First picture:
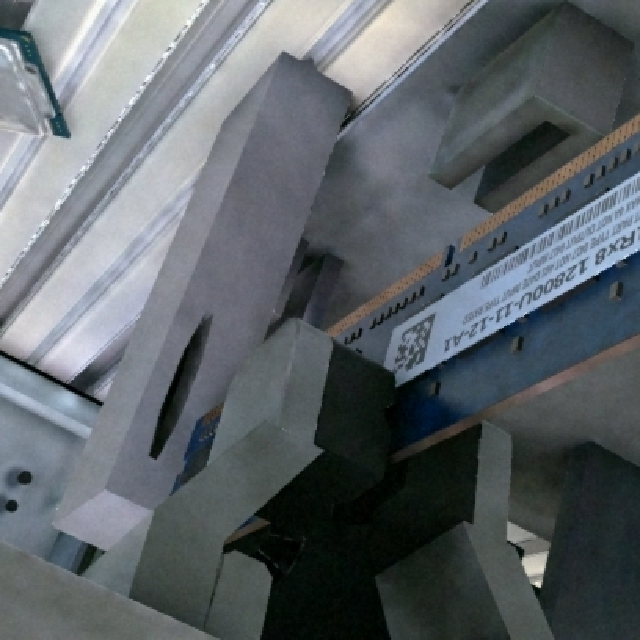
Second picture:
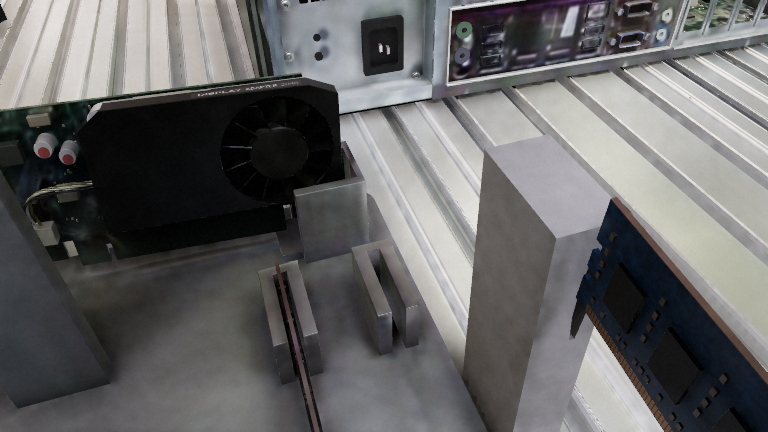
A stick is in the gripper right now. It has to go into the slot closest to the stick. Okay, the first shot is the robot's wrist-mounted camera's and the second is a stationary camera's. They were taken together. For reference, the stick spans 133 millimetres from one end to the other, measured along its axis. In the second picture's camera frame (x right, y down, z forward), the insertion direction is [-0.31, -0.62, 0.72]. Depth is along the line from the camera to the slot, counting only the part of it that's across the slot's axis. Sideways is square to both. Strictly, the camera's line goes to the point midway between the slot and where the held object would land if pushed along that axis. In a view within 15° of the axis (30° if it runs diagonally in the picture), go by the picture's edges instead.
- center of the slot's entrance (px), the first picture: (182, 382)
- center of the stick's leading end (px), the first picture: (172, 498)
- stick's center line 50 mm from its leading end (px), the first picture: (315, 412)
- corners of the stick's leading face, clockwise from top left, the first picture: (196, 420), (203, 423), (146, 582), (139, 579)
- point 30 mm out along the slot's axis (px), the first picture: (248, 330)
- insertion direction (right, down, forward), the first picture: [-0.43, 0.35, 0.83]
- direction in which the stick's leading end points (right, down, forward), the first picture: [-0.47, 0.39, 0.79]
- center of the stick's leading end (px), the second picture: (594, 251)
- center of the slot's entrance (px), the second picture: (583, 300)
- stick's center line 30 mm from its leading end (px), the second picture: (689, 379)
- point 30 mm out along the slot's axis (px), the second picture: (668, 410)
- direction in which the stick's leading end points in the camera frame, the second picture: [-0.28, -0.67, 0.69]
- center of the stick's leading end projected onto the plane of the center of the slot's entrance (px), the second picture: (583, 238)
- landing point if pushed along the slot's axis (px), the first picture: (164, 502)
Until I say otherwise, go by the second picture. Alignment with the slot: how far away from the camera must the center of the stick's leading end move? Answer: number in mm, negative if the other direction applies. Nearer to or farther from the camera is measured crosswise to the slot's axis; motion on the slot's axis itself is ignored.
21
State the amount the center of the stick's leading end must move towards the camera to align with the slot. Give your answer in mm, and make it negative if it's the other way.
-21
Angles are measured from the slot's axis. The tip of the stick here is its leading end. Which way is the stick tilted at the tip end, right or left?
Right
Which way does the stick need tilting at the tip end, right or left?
Left
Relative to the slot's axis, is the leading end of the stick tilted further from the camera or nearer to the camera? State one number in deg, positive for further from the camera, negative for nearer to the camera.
-2
